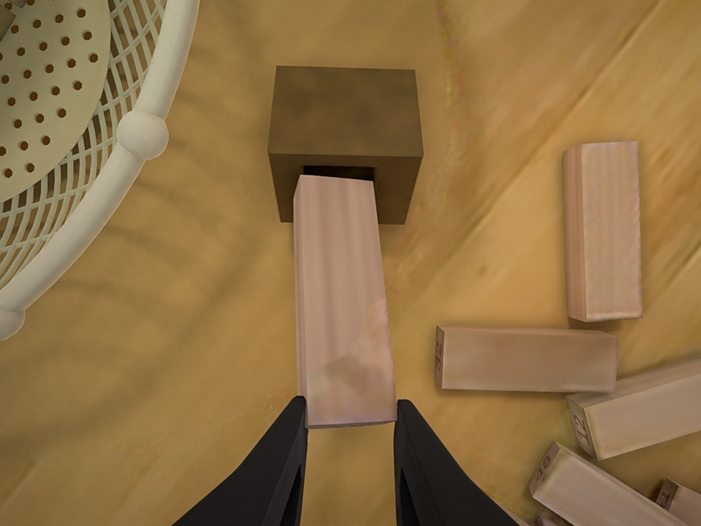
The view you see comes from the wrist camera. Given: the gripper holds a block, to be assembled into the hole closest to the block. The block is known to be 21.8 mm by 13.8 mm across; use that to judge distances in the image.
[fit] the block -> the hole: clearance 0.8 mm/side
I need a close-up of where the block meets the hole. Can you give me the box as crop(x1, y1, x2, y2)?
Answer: crop(180, 50, 540, 410)
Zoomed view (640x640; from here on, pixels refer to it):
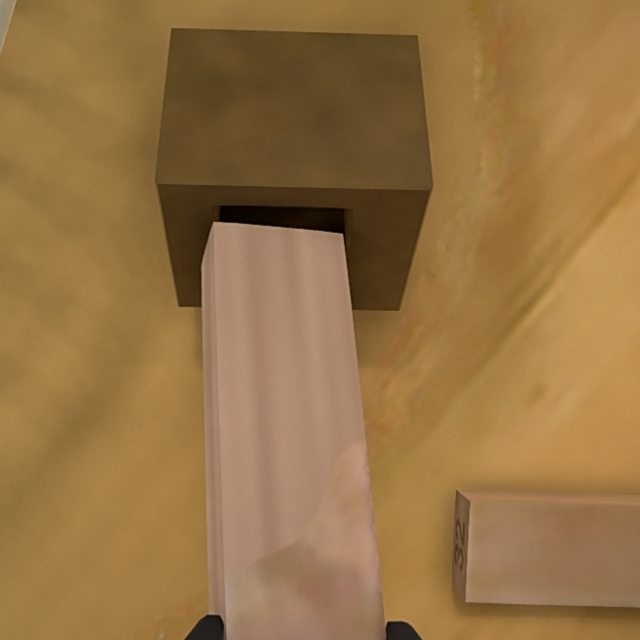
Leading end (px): [270, 249]
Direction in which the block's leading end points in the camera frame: [-0.07, -0.92, 0.40]
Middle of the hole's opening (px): [282, 236]
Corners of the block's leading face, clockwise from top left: [213, 220], [343, 232], [320, 274], [200, 265]
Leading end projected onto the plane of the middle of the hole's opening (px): [270, 236]
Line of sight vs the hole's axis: 52°
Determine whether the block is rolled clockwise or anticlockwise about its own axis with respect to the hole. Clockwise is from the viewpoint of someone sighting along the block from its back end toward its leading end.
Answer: Clockwise
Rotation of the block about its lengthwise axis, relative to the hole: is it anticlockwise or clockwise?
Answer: Clockwise
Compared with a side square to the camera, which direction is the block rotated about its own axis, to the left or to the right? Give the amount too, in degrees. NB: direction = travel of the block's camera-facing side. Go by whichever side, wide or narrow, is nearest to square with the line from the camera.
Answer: Right, 15°
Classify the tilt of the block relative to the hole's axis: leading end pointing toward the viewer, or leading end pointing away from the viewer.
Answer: Toward
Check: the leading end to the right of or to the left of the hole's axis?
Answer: Left
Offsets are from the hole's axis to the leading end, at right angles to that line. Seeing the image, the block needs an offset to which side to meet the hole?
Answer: The right
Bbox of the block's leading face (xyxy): [200, 220, 343, 274]
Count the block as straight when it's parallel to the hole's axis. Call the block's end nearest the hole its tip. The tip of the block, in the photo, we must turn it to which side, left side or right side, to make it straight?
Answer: right
